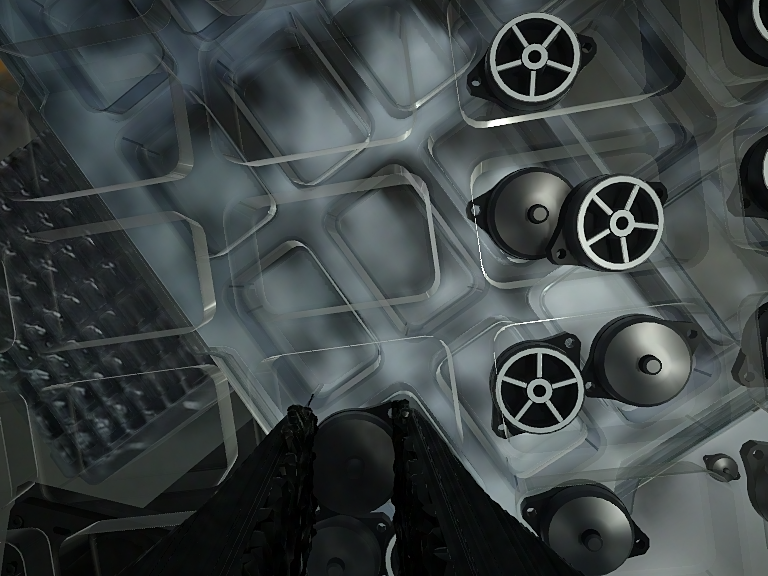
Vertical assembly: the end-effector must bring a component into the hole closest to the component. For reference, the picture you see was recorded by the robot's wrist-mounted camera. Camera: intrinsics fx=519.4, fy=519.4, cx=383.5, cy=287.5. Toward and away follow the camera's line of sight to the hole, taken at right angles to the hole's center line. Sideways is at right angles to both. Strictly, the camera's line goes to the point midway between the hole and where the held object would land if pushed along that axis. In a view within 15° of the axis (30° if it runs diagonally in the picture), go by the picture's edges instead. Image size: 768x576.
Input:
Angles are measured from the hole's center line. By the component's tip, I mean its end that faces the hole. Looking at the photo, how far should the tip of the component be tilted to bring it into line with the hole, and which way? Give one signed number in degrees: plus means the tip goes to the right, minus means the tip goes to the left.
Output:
4.7°
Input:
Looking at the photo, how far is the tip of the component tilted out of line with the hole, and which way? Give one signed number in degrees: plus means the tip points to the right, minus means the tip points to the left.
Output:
-4.7°
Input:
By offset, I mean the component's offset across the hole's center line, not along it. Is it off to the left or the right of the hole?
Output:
right
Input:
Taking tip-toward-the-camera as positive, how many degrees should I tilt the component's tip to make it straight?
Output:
10.5 degrees
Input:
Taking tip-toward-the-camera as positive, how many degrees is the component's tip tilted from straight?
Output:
-10.5 degrees
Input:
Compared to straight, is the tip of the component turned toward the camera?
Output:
No
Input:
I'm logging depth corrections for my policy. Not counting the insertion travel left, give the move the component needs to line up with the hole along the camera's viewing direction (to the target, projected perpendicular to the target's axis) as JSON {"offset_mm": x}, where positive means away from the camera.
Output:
{"offset_mm": -7}
